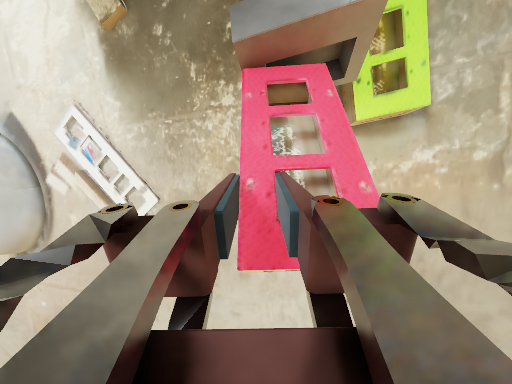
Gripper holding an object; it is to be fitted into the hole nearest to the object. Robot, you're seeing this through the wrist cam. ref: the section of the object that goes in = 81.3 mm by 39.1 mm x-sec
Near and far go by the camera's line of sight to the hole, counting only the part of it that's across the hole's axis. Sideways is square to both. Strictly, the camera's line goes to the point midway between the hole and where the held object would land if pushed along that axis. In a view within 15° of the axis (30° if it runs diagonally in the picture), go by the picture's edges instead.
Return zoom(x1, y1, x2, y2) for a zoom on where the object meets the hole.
zoom(130, 0, 380, 250)
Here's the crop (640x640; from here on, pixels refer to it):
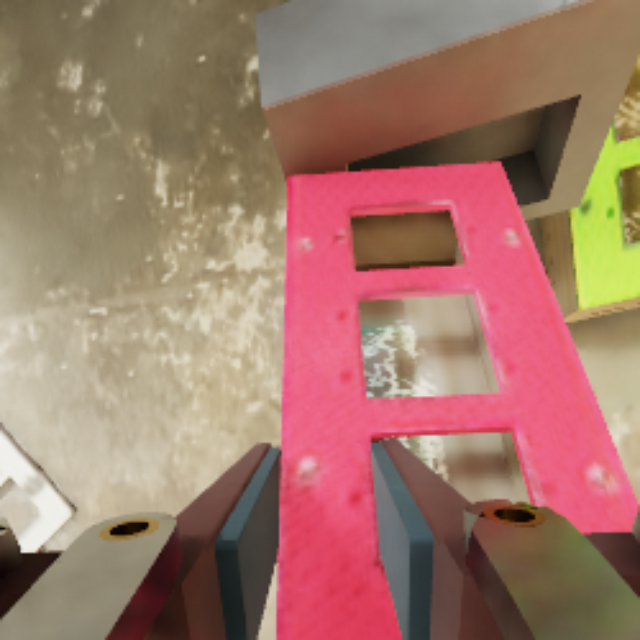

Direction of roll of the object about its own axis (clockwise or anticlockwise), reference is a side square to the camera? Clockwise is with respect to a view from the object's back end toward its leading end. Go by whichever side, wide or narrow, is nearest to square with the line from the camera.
clockwise

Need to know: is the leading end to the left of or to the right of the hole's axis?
left

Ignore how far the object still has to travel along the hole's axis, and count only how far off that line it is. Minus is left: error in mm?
-28 mm

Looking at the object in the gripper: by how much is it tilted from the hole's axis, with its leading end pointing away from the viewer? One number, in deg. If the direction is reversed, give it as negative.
12

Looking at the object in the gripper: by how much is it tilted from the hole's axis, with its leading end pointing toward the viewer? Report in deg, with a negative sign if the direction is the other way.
-12

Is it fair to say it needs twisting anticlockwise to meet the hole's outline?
Yes

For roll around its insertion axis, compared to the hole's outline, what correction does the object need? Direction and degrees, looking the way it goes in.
Counterclockwise 11°

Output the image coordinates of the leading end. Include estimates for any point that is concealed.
[388, 220]

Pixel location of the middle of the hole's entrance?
[453, 182]

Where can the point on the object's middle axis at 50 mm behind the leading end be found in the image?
[401, 301]

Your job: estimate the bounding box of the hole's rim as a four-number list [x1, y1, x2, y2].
[345, 94, 581, 247]

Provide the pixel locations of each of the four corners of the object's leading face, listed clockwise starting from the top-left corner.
[287, 176], [500, 161], [473, 258], [298, 268]

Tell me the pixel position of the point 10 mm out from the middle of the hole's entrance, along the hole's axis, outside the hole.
[457, 202]

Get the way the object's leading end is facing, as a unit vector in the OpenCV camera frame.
[-0.02, -0.89, 0.46]

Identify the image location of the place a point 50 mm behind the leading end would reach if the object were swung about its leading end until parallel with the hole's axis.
[405, 321]
